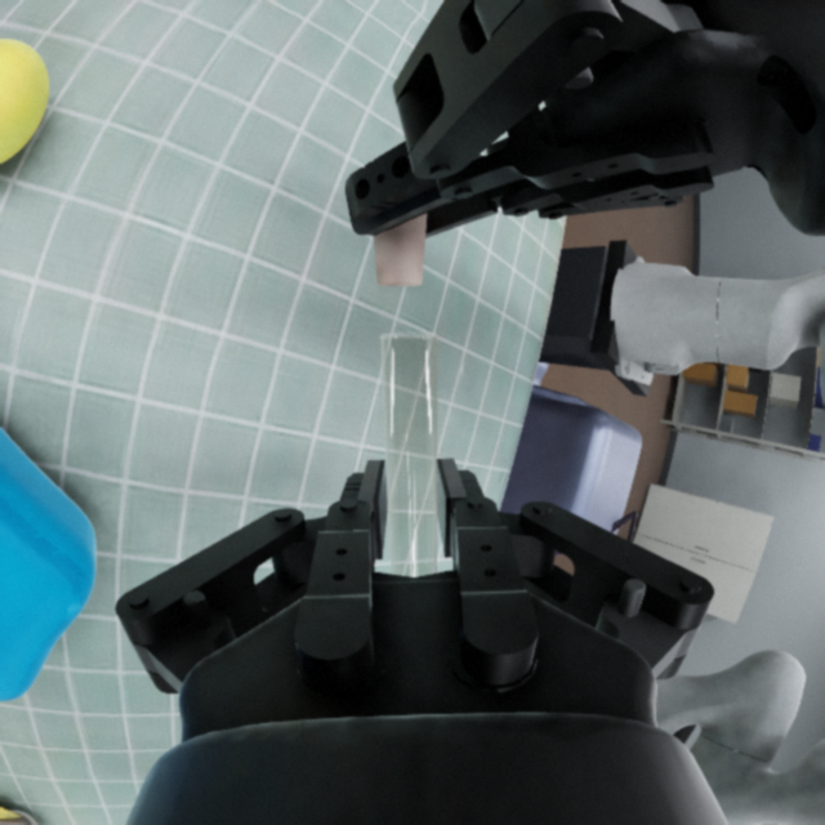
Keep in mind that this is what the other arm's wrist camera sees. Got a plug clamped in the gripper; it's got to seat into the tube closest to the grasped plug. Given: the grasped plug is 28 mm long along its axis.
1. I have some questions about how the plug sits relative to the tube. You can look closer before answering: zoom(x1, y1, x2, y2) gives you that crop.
zoom(300, 190, 490, 380)
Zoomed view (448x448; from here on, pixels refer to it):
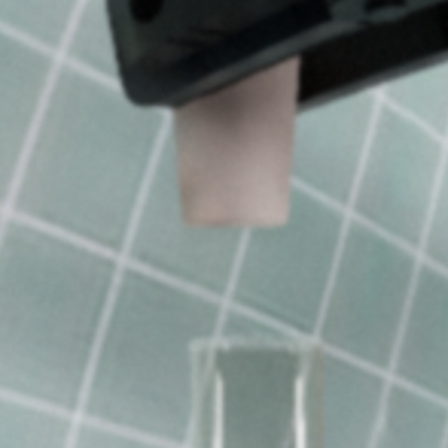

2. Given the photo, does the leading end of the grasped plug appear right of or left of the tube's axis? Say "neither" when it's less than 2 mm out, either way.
Left

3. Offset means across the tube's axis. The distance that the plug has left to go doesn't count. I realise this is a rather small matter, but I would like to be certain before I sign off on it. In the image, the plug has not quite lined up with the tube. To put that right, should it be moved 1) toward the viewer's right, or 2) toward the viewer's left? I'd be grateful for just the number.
1
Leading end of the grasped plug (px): x=234, y=225
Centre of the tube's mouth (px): x=256, y=339
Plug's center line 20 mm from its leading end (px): x=233, y=93
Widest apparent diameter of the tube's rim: 116 px
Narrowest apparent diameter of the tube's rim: 6 px
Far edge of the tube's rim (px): x=255, y=336
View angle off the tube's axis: 87 degrees
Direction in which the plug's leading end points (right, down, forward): [0.01, 0.97, 0.24]
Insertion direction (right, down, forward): [0.02, 0.97, 0.24]
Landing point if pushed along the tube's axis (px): x=237, y=338
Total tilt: 1 degree
